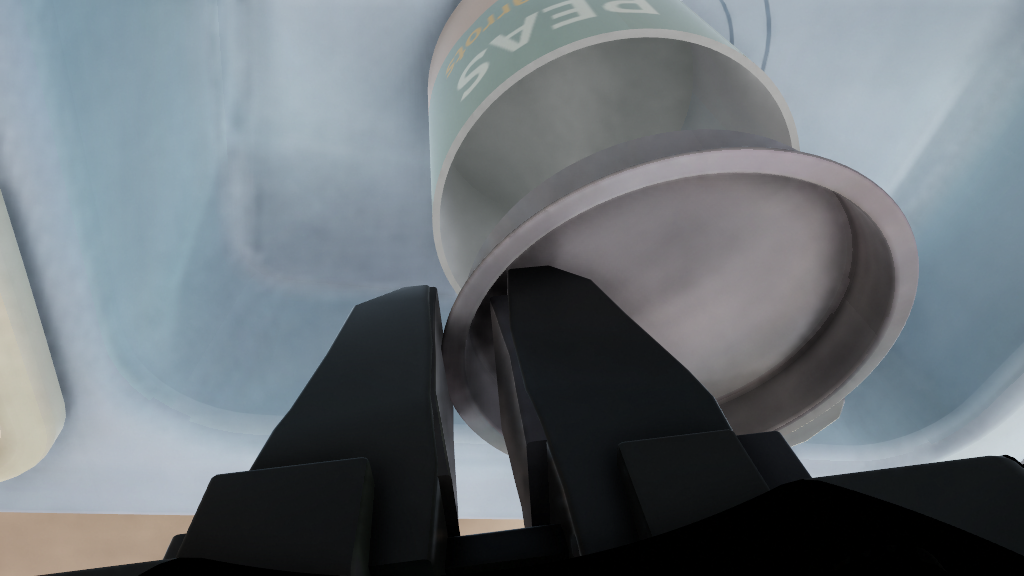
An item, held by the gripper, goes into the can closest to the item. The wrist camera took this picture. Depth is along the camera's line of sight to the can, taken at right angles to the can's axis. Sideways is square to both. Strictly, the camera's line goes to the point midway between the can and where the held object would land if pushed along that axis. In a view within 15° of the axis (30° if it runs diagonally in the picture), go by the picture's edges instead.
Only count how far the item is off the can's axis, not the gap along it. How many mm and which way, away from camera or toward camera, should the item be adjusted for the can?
5 mm toward the camera.

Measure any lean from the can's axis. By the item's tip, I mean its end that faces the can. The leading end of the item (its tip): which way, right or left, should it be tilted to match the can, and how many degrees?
Left, 3°

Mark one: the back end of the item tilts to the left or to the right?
left

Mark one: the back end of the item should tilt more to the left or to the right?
right

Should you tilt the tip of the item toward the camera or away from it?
away

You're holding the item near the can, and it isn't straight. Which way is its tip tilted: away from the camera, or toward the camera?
toward

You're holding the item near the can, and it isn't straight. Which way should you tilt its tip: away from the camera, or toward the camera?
away
